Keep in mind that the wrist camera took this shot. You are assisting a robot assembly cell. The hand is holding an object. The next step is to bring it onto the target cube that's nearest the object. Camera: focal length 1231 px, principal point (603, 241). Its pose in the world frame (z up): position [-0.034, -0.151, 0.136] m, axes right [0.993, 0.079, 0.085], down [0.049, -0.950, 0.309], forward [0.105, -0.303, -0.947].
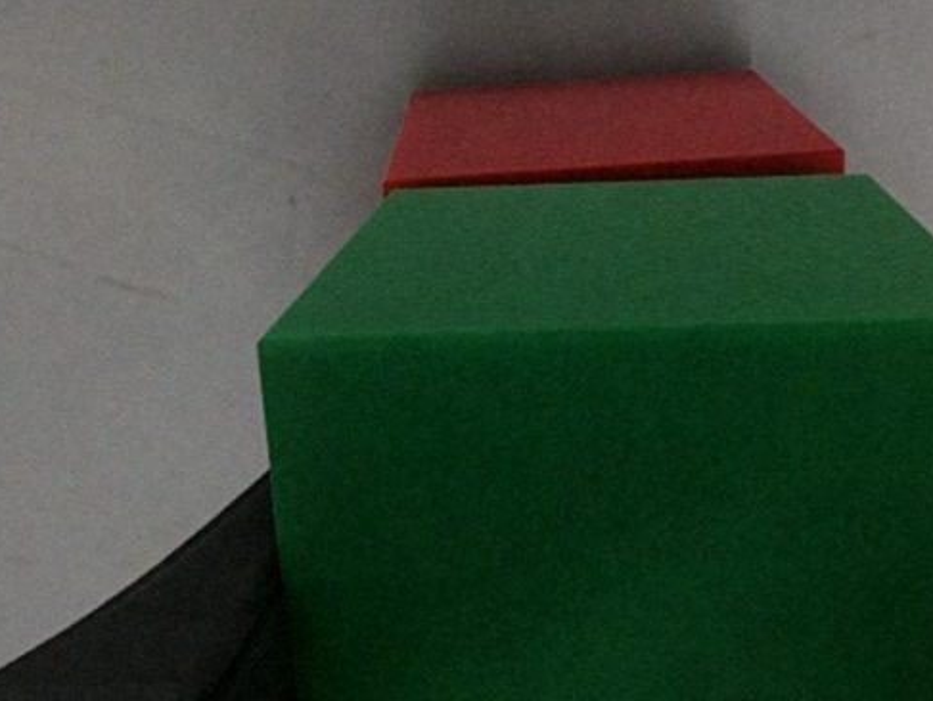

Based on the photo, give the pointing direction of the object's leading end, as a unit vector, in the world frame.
[0.10, -0.07, -0.99]
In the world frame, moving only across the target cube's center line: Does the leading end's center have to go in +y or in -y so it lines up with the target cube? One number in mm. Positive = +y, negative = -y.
+0.6
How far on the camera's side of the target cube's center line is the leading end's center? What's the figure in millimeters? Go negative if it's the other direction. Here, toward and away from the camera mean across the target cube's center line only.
-0.7
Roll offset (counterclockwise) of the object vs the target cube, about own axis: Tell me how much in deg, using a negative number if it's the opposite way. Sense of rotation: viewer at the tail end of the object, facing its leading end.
-1
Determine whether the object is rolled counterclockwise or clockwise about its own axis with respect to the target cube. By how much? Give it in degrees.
clockwise, 1°
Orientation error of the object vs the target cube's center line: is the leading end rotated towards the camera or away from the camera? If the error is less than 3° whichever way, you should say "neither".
away
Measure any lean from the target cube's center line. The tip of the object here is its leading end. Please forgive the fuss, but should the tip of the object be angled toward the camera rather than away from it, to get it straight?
Yes
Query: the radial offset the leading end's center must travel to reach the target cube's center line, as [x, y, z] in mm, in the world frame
[-0.6, 0.6, 0.0]
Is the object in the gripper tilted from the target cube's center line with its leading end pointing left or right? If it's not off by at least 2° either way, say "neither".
right
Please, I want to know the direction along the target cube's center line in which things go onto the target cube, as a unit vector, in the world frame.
[0.00, 0.00, -1.00]
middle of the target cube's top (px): (626, 378)
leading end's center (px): (636, 405)
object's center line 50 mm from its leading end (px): (647, 670)
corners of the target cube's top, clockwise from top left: (378, 180), (848, 148), (842, 552), (423, 590)
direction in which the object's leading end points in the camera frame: [0.01, -0.24, 0.97]
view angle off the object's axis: 21°
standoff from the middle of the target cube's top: 5.7 mm
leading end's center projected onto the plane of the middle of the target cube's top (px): (631, 383)
